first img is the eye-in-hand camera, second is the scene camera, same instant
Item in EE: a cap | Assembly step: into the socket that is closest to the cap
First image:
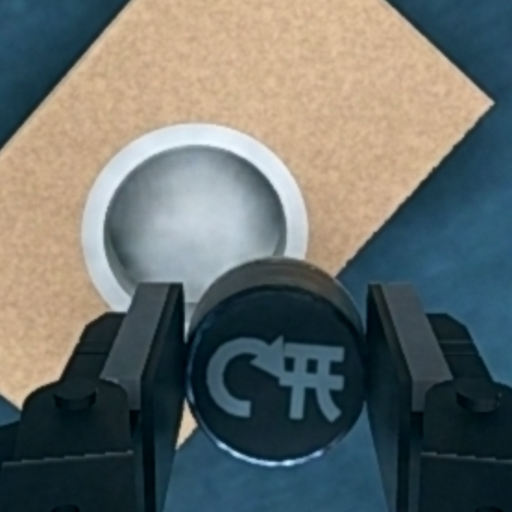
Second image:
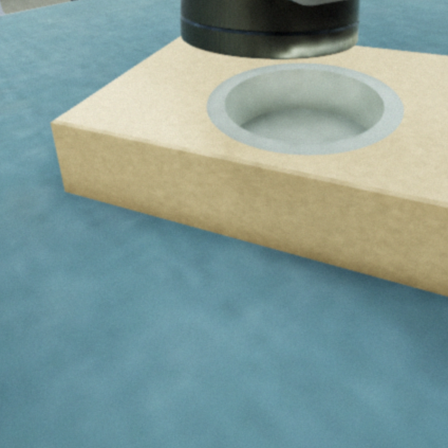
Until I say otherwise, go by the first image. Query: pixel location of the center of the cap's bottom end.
[276, 342]
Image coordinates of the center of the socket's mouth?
[195, 235]
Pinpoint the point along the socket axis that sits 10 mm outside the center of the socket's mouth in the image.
[196, 250]
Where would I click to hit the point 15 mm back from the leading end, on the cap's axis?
[275, 370]
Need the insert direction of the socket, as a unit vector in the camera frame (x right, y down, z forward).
[-0.08, -0.18, 0.98]
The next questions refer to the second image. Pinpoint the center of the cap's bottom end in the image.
[268, 37]
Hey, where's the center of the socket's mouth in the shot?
[302, 100]
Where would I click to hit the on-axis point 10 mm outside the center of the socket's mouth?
[303, 59]
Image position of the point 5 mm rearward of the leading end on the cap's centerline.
[269, 8]
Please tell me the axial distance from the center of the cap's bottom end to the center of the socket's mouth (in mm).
22 mm
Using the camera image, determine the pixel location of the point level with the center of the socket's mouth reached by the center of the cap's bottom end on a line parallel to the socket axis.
[270, 143]
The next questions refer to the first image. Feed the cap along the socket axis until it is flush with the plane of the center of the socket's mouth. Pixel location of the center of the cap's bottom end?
[265, 299]
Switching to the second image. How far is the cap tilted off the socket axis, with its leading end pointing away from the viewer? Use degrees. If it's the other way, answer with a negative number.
-8
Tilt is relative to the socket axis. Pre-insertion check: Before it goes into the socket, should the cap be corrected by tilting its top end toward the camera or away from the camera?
Its top end should be tilted 8° toward the camera.
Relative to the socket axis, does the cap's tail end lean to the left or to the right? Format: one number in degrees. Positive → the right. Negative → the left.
+2
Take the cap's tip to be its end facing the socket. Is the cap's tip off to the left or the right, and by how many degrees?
The left, 2°
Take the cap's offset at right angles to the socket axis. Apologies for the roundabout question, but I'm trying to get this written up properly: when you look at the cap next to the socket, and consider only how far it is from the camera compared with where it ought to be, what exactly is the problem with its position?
It's too close to the camera
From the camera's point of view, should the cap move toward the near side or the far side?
Toward the far side.
